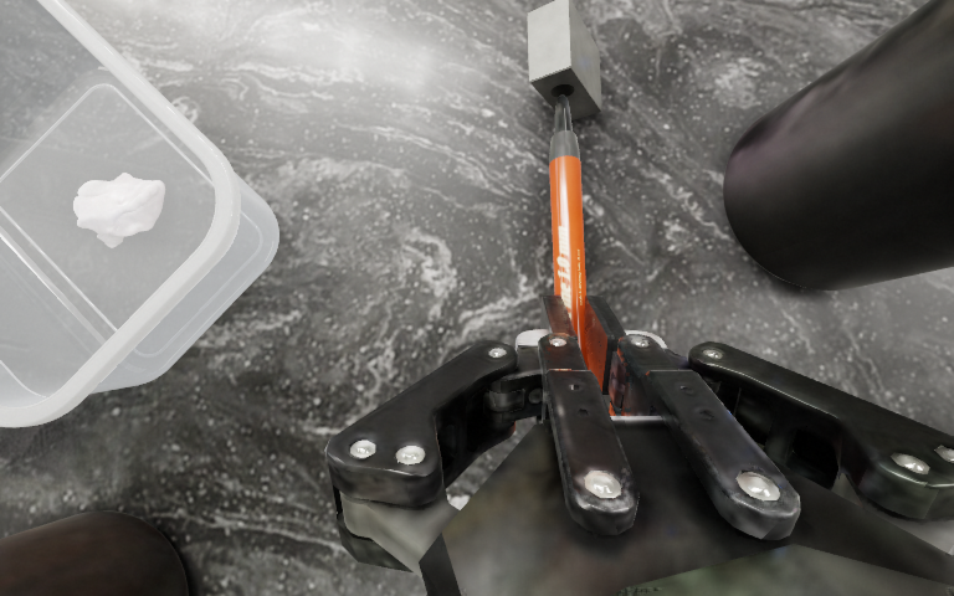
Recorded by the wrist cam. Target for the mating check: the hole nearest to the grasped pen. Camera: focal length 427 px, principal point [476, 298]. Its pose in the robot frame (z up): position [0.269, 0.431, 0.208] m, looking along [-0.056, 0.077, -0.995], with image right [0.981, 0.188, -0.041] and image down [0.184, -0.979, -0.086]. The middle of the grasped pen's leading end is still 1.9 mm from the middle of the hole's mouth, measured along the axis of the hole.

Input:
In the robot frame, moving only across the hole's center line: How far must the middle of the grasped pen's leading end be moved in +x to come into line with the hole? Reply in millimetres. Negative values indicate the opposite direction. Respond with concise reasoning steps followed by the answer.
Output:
Move right ≈ 0.3 mm, along [0.96, 0.20, 0.17]
Move away from the camera ≈ -0.6 mm, along [0.17, 0.04, -0.98]
x: 0.3 × 0.96 + -0.6 × 0.17 = 0.2 mm
So: 0.2
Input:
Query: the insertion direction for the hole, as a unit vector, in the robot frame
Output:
[-0.20, 0.98, 0.00]
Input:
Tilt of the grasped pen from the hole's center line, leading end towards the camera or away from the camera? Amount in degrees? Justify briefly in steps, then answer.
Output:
Leading end at [561, 95]
50 mm back along its center line: [566, 192]
If it were straight, that would be at [565, 200]
The difference has a component of 6.7 px towards the camera
At about 0.7 px/mm, that's 6.7 / 0.7 = 9.6 mm
Its back end leans asin(9.6 / 50) = 11° that way, so its leading end points away from the camera
So: Away, 11°
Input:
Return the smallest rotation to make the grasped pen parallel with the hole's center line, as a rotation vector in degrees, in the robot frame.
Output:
[11, 2, 2]
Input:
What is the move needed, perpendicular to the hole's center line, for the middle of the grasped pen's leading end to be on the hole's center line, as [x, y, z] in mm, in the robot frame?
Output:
[0.2, 0.1, 0.6]
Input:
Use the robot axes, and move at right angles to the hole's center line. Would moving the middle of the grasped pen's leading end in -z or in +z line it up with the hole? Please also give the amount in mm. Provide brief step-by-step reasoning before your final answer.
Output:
Move right ≈ 0.3 mm, along [0.96, 0.20, 0.17]
Move away from the camera ≈ -0.6 mm, along [0.17, 0.04, -0.98]
z: 0.3 × 0.17 + -0.6 × -0.98 = 0.6 mm
So: +z, 0.6 mm
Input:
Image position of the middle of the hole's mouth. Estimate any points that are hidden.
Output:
[562, 91]
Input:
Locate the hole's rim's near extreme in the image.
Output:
[562, 84]
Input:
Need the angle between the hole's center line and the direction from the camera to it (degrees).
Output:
60°
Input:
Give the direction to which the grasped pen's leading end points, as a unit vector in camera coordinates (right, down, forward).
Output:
[0.02, -0.96, 0.27]
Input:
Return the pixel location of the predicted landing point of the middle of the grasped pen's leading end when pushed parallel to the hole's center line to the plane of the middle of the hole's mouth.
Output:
[561, 91]
